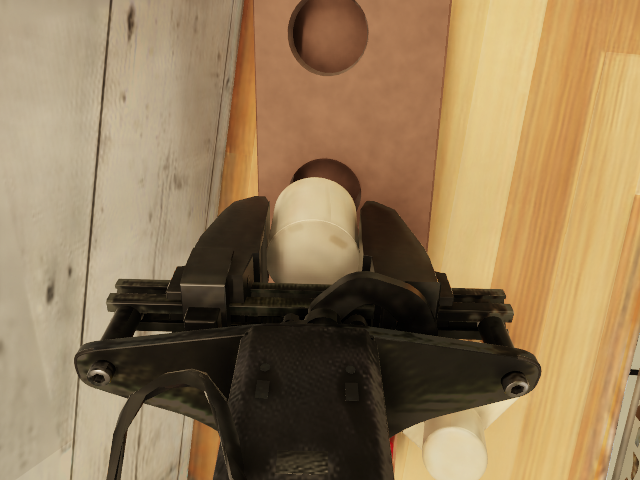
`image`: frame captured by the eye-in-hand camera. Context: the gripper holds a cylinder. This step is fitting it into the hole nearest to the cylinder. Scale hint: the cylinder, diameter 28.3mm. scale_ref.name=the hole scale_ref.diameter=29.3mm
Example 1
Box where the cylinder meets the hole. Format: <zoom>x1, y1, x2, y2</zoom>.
<zoom>220, 110, 390, 280</zoom>
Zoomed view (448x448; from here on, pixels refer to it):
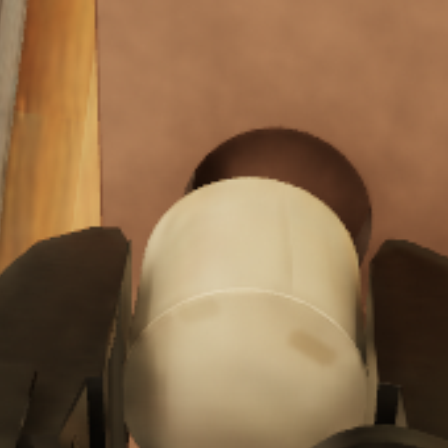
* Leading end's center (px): (250, 275)
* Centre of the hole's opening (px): (275, 222)
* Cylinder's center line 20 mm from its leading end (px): (247, 353)
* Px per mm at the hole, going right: 6.6
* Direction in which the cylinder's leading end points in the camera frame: [0.01, -0.51, 0.86]
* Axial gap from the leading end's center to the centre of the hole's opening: 30.9 mm
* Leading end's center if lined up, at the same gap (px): (263, 288)
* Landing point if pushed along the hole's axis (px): (264, 210)
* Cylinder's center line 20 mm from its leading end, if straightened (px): (239, 329)
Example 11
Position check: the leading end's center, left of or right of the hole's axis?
Left
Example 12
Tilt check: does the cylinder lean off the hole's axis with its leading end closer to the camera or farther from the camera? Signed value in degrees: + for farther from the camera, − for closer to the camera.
-9
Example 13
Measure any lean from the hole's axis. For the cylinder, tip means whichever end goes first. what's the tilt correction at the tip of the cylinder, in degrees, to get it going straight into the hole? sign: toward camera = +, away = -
-9°
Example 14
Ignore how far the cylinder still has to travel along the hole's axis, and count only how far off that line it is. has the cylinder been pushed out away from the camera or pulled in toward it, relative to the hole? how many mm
pulled in toward the camera, 1.5 mm
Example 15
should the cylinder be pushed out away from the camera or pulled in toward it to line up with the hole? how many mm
pushed out away from the camera, 1.5 mm
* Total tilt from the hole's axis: 10°
